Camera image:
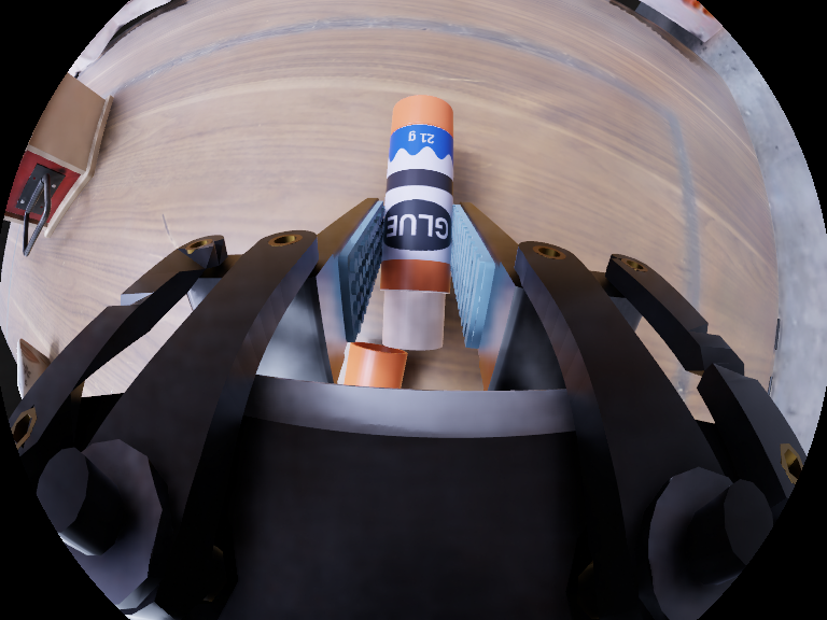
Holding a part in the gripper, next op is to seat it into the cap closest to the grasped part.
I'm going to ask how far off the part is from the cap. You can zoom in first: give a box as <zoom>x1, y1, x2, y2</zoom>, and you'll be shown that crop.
<zoom>270, 70, 570, 370</zoom>
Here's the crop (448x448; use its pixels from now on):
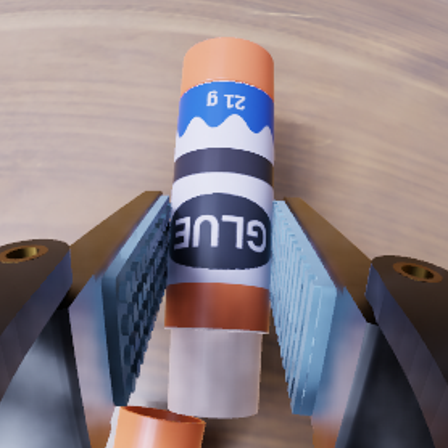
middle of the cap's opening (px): x=162, y=414
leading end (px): x=212, y=409
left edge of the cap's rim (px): x=124, y=406
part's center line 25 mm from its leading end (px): x=217, y=311
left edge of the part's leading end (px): x=167, y=407
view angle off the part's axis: 81 deg
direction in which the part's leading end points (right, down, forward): [-0.05, 1.00, 0.05]
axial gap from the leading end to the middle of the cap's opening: 5.8 mm
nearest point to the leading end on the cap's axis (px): x=166, y=395
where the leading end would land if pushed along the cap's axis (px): x=208, y=431

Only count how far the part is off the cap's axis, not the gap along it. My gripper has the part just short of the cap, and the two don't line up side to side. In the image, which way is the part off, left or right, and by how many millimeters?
Right, 13.2 mm

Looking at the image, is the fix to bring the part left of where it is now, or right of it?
The fix is to bring it left.

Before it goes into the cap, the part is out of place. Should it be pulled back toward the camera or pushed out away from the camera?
Pushed out

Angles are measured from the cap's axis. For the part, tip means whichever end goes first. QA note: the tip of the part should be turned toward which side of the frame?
Left

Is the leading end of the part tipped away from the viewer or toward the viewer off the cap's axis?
away
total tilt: 9 deg
